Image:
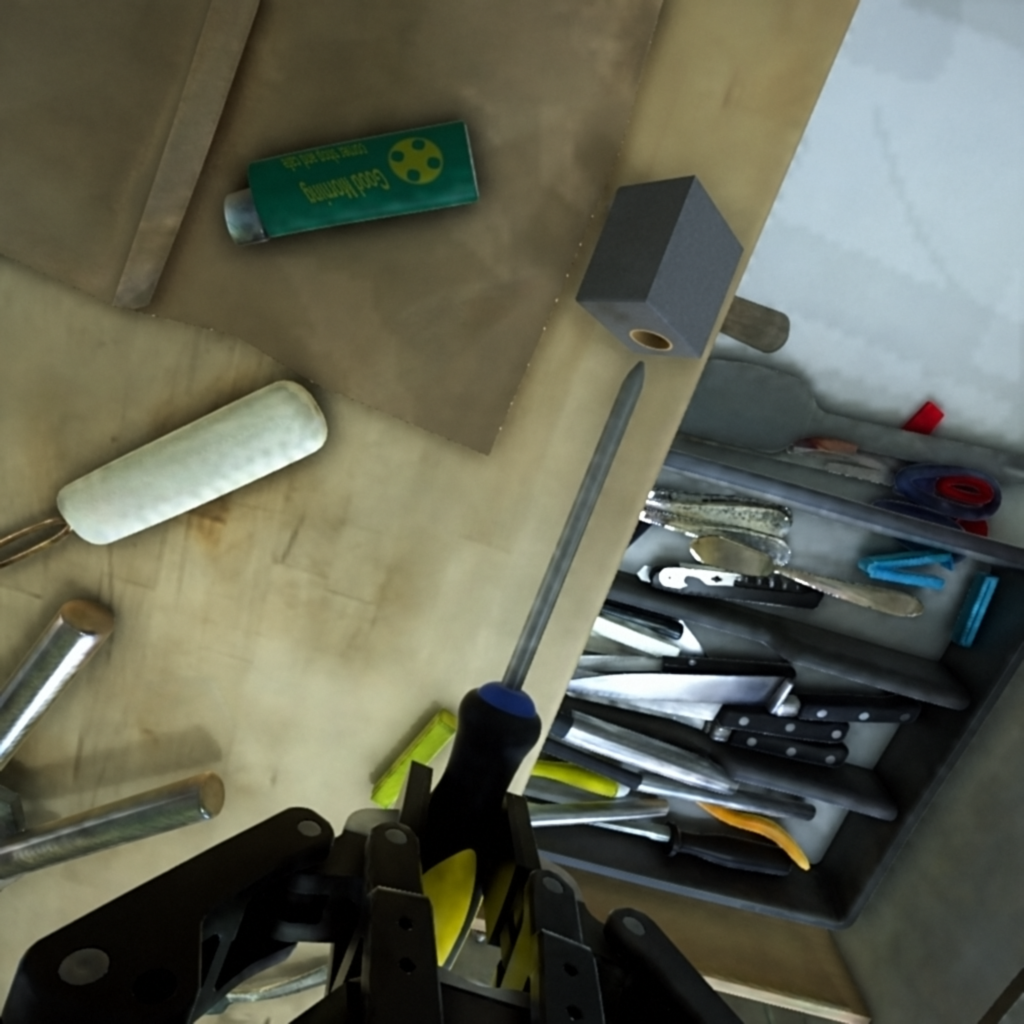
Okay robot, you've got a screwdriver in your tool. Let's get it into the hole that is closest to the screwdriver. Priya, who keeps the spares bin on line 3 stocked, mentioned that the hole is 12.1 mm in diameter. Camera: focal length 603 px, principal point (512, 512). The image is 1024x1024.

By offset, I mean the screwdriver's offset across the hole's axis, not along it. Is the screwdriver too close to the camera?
Yes.

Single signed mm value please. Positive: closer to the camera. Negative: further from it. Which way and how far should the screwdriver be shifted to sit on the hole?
-9.2
